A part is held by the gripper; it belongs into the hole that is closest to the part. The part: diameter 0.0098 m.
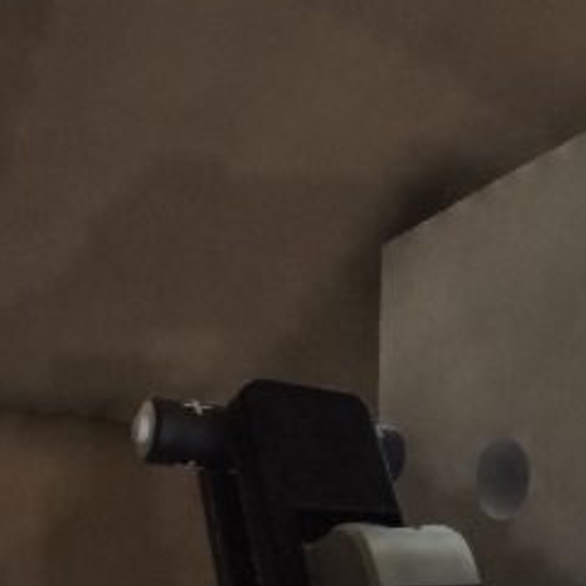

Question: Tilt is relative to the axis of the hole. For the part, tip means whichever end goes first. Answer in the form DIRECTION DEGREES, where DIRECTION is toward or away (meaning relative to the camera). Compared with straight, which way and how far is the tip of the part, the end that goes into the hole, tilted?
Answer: away 5
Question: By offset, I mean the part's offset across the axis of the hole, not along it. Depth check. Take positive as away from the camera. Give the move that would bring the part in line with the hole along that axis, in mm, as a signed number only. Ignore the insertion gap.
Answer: -13.0
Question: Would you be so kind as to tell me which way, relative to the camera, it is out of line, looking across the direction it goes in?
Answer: Away from the camera
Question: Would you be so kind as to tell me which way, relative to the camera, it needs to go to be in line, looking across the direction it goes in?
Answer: Toward the camera
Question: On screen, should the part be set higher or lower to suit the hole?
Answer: lower
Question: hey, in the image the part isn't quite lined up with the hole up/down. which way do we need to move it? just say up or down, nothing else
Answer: down
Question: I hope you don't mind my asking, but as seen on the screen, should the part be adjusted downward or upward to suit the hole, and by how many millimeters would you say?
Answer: Downward, 1.9 mm
